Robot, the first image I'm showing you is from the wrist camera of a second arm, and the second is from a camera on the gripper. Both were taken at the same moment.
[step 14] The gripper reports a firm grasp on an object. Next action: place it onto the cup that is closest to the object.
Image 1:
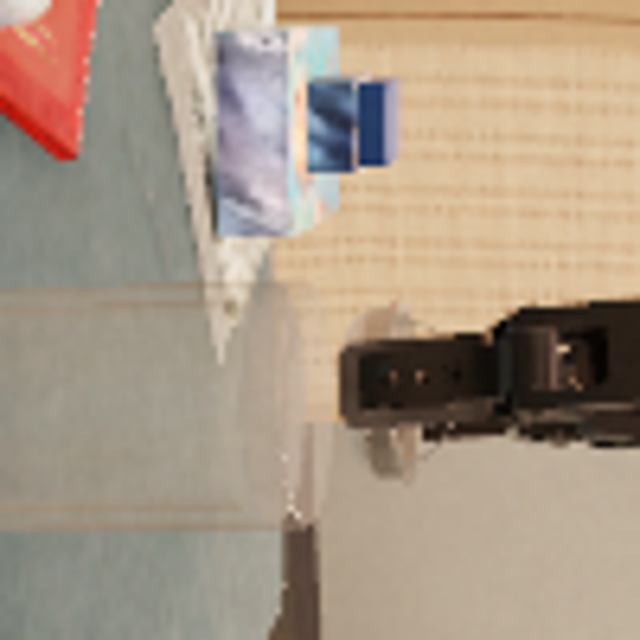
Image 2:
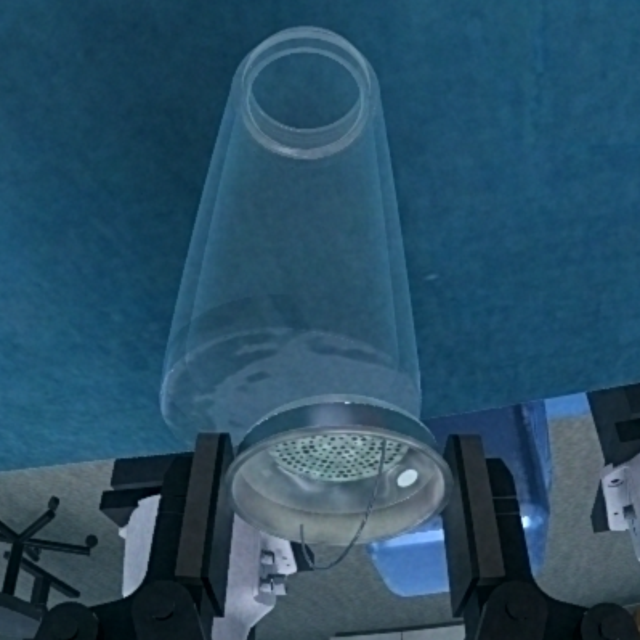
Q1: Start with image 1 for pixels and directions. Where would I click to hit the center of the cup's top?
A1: (308, 403)
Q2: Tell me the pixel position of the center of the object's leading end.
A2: (352, 394)
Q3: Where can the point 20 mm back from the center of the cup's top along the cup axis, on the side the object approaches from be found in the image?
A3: (381, 403)
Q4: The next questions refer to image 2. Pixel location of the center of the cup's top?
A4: (289, 416)
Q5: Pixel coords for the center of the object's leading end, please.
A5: (337, 441)
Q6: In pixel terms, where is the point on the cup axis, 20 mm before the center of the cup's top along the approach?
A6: (286, 487)
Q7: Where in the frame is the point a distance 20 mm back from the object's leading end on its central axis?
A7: (338, 516)
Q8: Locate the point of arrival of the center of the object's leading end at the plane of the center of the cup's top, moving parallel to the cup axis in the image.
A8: (337, 408)
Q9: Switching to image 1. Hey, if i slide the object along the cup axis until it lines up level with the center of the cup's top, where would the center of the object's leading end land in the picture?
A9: (318, 394)
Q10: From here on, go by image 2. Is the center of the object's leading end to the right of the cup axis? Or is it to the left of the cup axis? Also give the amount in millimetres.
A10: right, 11.9 mm
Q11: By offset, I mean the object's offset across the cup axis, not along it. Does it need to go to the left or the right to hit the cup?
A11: left
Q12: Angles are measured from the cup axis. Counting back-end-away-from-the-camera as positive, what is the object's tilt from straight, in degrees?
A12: -3 degrees
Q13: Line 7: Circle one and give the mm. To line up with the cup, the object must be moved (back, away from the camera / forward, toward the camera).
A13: Back, away from the camera, 3.9 mm
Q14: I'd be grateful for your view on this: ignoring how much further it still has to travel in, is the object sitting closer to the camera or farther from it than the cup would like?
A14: closer
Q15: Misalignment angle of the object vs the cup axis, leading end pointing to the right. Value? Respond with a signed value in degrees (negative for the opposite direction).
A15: 0
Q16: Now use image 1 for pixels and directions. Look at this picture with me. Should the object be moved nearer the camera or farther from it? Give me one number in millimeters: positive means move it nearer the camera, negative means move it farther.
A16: +12.3 mm
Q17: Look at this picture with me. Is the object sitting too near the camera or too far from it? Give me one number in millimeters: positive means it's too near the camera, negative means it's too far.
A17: -12.3 mm
